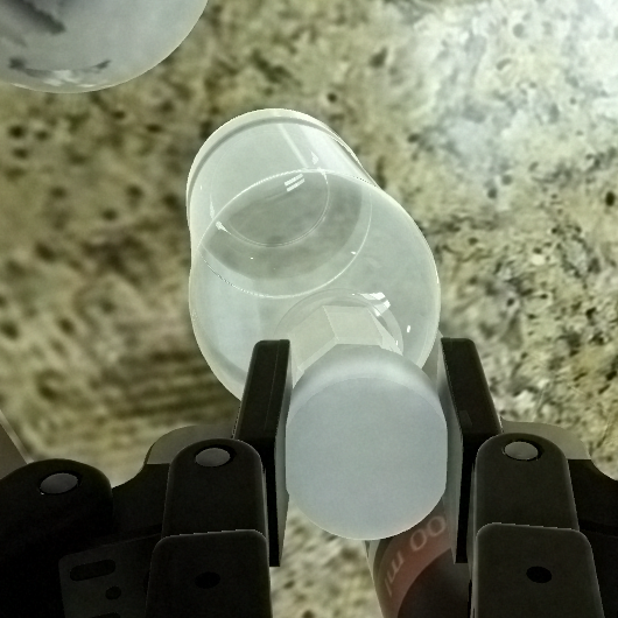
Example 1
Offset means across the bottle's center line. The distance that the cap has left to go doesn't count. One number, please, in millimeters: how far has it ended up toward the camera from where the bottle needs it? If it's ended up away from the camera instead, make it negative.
-1.9 mm
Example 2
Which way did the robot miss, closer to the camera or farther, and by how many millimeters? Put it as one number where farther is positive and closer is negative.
+1.9 mm
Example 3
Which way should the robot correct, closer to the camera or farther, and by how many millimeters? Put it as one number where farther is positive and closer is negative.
-1.9 mm
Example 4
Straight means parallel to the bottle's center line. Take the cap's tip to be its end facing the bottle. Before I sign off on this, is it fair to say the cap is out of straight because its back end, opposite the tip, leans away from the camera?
No
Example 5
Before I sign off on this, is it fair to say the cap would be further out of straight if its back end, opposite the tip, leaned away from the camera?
No
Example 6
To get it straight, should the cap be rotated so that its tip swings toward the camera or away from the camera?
Toward the camera
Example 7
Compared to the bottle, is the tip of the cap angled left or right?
Right.
